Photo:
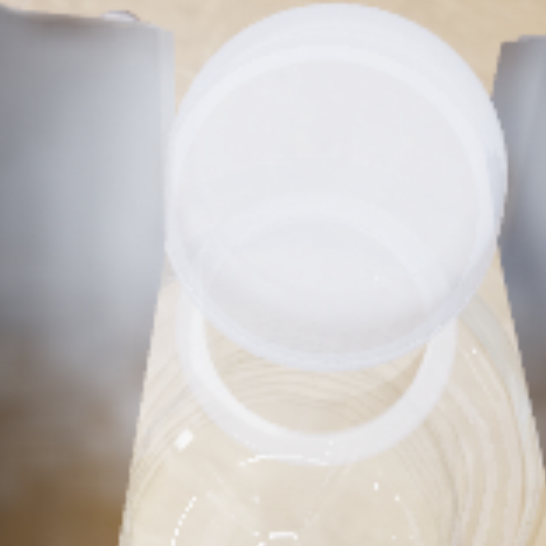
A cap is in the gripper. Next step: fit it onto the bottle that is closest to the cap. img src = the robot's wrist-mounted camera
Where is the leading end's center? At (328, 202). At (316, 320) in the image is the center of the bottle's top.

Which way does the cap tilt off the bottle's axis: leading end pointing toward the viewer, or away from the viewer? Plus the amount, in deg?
Away, 7 degrees

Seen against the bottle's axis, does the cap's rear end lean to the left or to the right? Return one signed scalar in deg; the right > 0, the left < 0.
2

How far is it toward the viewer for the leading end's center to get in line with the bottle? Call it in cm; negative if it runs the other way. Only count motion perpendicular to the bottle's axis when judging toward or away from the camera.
-0.05

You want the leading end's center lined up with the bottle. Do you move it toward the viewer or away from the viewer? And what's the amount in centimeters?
Away, 0.05 cm
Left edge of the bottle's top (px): (175, 299)
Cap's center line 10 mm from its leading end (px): (336, 169)
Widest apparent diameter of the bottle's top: 285 px
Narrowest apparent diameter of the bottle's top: 274 px
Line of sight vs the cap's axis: 15 degrees
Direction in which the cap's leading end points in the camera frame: [-0.04, 0.35, 0.94]
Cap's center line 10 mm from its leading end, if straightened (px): (334, 153)
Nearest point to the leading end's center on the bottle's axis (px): (334, 196)
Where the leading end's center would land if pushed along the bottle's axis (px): (311, 324)
